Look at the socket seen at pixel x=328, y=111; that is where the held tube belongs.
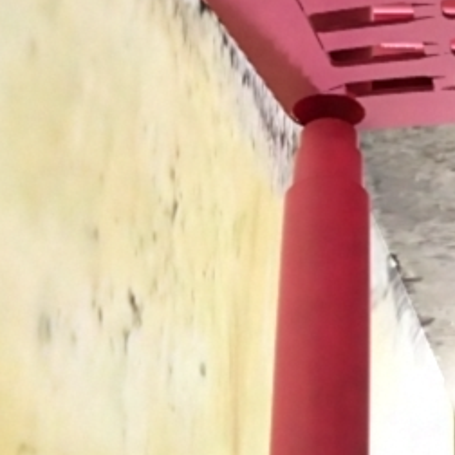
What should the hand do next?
Tilt the held tube's tail end 13° to the far side, pivoting on its leading end. Move the held tube 0.0110 m to the near side. Then slide it straight in.
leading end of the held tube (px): (329, 137)
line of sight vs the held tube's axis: 49°
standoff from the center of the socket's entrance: 0.0028 m
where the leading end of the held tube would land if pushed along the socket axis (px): (329, 129)
